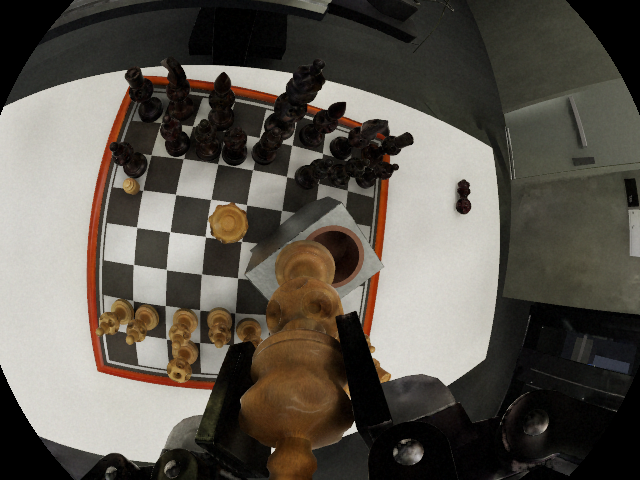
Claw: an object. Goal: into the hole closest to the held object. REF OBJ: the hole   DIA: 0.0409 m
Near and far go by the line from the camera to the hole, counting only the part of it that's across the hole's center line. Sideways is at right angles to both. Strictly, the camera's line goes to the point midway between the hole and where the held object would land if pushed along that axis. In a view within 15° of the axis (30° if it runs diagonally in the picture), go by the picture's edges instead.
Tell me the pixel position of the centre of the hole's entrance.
(332, 258)
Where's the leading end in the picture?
(304, 267)
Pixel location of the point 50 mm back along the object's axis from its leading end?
(305, 313)
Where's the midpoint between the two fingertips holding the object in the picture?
(300, 354)
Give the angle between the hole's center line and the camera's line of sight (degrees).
22 degrees
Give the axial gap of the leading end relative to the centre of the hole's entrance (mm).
27 mm
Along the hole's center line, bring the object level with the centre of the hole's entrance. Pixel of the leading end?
(301, 253)
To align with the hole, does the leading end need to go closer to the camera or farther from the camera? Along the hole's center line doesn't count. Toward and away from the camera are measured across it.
Farther
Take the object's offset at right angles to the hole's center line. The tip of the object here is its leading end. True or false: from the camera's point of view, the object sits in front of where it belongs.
True
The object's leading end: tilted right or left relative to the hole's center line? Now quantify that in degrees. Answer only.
Right, 4 degrees
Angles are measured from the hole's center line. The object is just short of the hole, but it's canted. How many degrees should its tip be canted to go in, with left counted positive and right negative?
+4°
